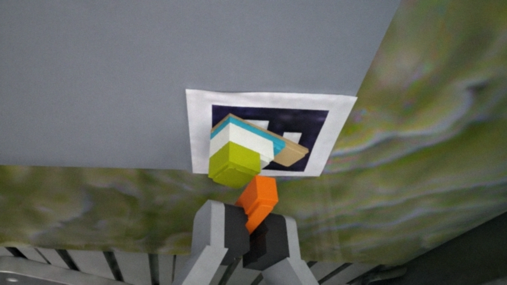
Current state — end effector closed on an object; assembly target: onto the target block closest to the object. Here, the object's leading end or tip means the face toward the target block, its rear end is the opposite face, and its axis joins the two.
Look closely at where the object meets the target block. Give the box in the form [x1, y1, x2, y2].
[200, 140, 310, 250]
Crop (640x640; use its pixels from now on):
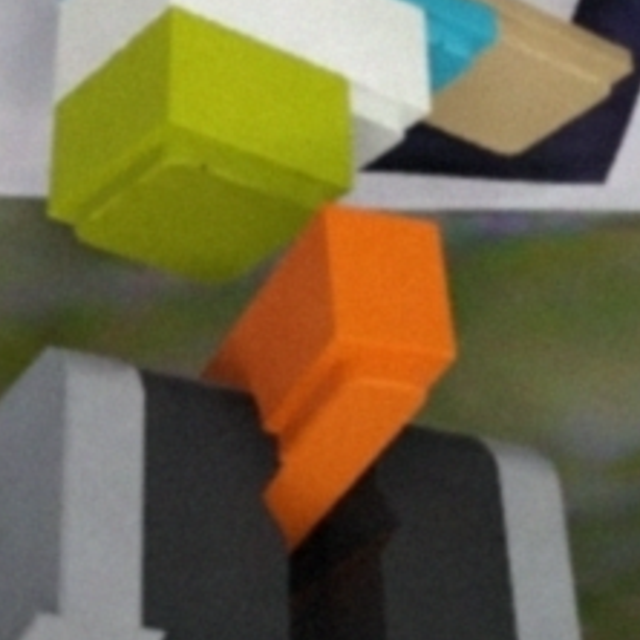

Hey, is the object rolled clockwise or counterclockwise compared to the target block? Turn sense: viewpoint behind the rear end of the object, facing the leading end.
Counterclockwise

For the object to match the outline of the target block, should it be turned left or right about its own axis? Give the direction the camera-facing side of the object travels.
Right

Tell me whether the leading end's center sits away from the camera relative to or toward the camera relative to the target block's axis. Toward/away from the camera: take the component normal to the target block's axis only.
Toward

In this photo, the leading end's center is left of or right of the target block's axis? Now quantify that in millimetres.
Right, 5.7 mm

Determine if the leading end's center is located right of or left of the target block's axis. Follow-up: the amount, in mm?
Right, 5.7 mm

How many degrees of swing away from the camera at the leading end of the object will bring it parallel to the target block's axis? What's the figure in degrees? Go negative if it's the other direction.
-5

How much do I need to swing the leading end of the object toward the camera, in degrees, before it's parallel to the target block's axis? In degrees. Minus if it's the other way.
5

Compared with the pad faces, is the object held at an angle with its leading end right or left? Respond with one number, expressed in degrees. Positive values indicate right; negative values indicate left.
0

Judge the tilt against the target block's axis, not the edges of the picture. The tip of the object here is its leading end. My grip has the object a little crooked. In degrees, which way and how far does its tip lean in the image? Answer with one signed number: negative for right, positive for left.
3°

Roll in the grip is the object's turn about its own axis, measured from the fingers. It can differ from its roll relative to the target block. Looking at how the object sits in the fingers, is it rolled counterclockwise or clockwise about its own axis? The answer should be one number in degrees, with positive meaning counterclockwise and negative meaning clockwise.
6
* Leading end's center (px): [282, 343]
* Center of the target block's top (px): [198, 227]
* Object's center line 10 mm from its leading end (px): [292, 479]
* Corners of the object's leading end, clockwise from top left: [323, 200], [438, 222], [247, 461], [146, 447]
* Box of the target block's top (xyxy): [62, 154, 337, 291]
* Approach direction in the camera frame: [-0.02, -0.81, 0.59]
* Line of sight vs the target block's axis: 60 degrees
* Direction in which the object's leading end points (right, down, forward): [-0.07, -0.75, 0.65]

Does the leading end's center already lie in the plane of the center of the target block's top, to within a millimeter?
No
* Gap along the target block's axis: 10.0 mm
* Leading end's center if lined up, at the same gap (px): [196, 356]
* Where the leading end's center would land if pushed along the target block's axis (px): [280, 213]
